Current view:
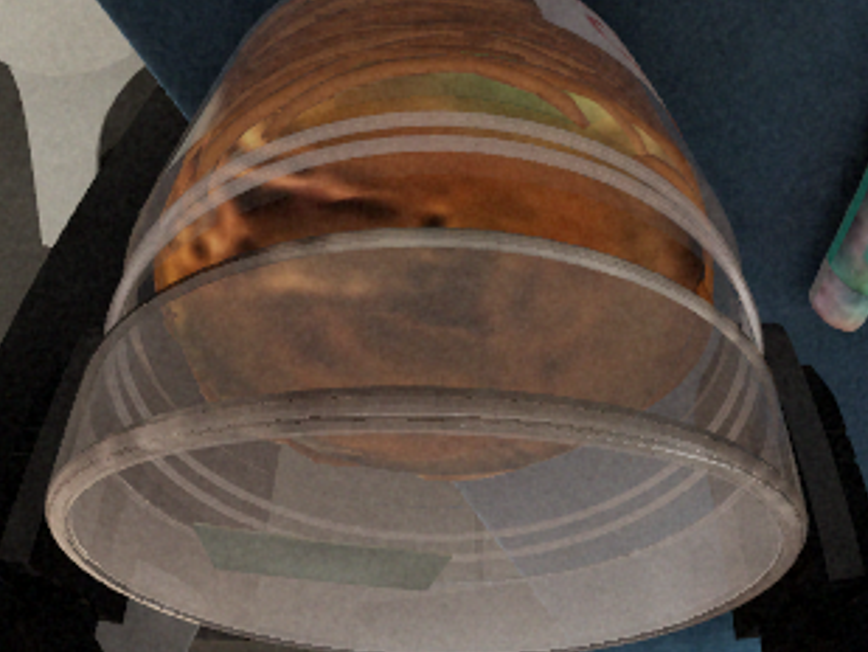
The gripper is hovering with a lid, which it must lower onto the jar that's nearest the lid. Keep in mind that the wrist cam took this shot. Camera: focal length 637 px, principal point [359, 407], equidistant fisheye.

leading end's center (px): [427, 486]
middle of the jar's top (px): [432, 437]
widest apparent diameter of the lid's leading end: 699 px
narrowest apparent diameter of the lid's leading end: 359 px
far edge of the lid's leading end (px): [425, 581]
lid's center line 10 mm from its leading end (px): [424, 565]
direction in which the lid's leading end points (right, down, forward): [0.08, -0.85, 0.52]
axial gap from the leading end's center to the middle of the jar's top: 4.9 mm
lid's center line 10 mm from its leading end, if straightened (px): [425, 563]
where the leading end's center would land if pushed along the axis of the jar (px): [427, 452]
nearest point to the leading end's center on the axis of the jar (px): [432, 473]
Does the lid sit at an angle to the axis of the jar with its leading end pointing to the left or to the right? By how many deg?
1 deg right
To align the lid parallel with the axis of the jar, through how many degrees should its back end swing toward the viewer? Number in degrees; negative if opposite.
4
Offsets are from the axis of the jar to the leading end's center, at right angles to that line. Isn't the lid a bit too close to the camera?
No
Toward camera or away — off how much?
3.3 mm away from the camera.
